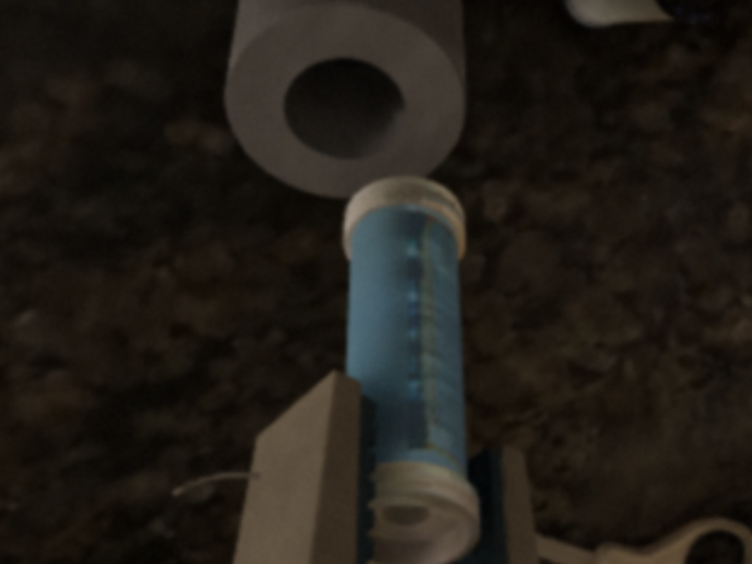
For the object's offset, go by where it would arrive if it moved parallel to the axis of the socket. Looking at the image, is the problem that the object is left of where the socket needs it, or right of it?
It's right of it.

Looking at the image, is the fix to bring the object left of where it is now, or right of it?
The fix is to bring it left.

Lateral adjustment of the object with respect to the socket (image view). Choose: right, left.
Left

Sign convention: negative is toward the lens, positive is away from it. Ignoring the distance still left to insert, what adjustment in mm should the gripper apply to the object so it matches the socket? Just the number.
2.2

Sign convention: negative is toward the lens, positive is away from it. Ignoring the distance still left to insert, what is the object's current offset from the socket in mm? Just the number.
-2.2

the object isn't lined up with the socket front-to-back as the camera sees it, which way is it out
forward, toward the camera
